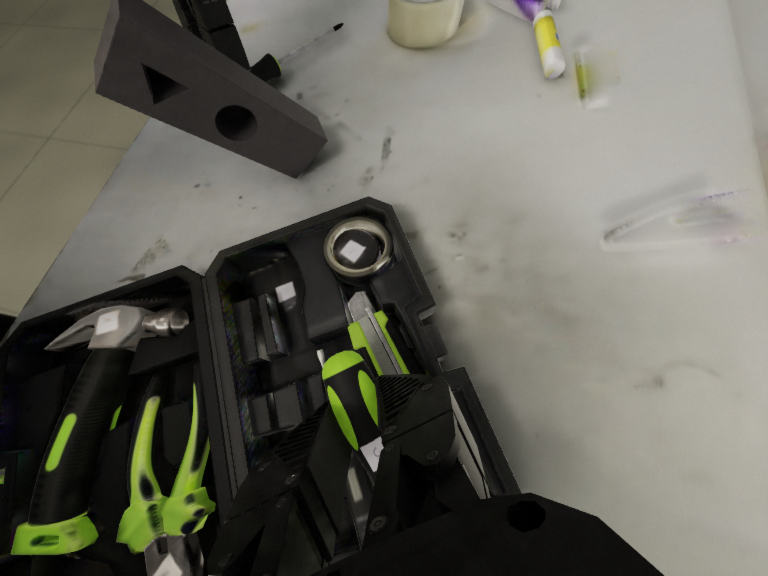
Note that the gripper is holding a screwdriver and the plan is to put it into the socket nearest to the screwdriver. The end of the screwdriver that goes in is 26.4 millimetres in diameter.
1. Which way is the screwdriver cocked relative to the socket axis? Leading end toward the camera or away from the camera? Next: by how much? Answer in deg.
Toward, 10 degrees
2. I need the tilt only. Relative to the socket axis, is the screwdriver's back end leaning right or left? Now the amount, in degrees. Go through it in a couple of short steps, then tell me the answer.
Leading end at (336, 353)
30 mm back along its center line: (359, 406)
If it were straight, that would be at (355, 408)
The difference has a component of 5.7 px right
At about 1.98 px/mm, that's 5.7 / 1.98 = 2.9 mm
Its back end leans asin(2.9 / 30) = 6° that way, so its leading end points left
=> Right, 6 degrees
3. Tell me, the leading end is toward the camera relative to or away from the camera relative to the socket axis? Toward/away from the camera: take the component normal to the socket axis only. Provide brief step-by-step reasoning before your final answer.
Leading end at (336, 353), socket at (237, 124)
Gap along the axis ≈ 194.8 mm
Pushed straight in, it lands at (257, 117)
Its miss has a component of 3.1 px toward the camera
Scale that way ≈ 1.25 px/mm
Offset = 3.1 / 1.25 = 2.5 mm
=> Toward
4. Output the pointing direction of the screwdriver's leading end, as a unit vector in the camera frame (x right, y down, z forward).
[-0.43, -0.89, 0.17]
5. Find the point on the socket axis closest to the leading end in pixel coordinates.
(308, 364)
